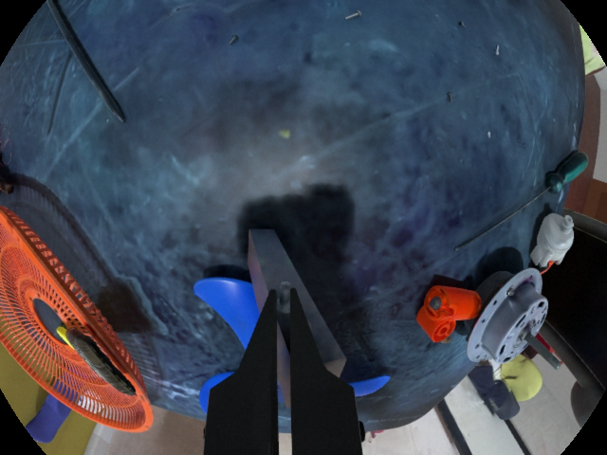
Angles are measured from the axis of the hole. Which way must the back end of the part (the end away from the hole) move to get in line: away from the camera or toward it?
Away from the camera
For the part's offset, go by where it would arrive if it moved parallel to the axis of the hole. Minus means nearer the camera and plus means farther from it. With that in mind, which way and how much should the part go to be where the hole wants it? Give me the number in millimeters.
-3.8 mm
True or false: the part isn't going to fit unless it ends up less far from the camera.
True
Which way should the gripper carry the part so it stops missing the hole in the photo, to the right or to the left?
It should carry it to the right.
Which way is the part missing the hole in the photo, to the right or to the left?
It's missing it to the left.
